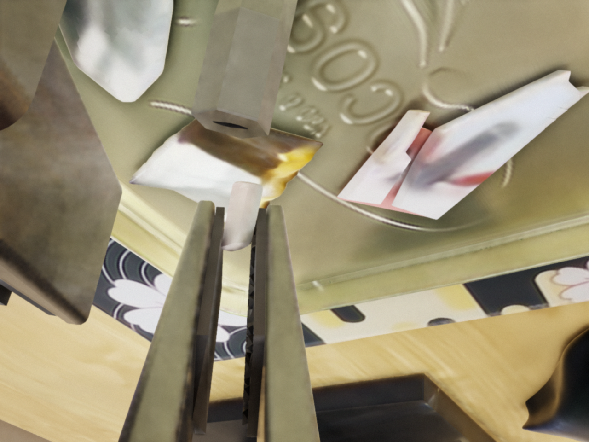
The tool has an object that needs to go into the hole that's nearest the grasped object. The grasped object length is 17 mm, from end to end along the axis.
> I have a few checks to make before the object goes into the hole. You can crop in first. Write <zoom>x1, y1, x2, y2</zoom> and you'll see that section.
<zoom>120, 90, 340, 310</zoom>
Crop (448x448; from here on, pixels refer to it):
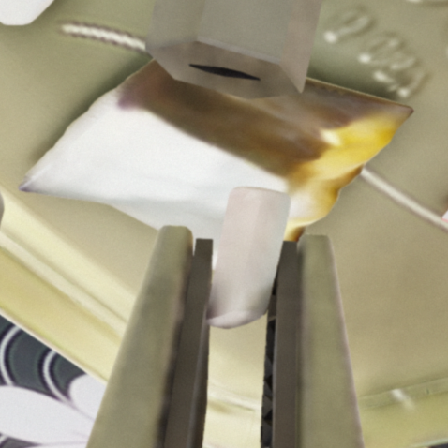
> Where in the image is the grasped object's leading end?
[262, 187]
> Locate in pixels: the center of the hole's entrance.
[224, 72]
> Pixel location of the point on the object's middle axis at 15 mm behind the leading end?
[235, 313]
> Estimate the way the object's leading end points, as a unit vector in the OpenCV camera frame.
[0.18, -0.95, 0.25]
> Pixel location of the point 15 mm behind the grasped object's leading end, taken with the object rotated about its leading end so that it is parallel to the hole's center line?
[235, 314]
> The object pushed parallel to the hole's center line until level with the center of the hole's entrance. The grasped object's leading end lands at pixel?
[282, 93]
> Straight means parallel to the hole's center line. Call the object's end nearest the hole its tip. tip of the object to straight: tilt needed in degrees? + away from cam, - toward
-4°
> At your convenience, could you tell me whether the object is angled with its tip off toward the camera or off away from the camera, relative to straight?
Away
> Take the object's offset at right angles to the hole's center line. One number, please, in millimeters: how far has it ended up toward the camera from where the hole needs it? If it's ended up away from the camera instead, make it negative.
-3 mm
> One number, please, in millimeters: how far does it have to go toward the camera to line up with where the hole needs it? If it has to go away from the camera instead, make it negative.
+3 mm
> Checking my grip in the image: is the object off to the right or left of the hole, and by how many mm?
Right, 7 mm
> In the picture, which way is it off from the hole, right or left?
right
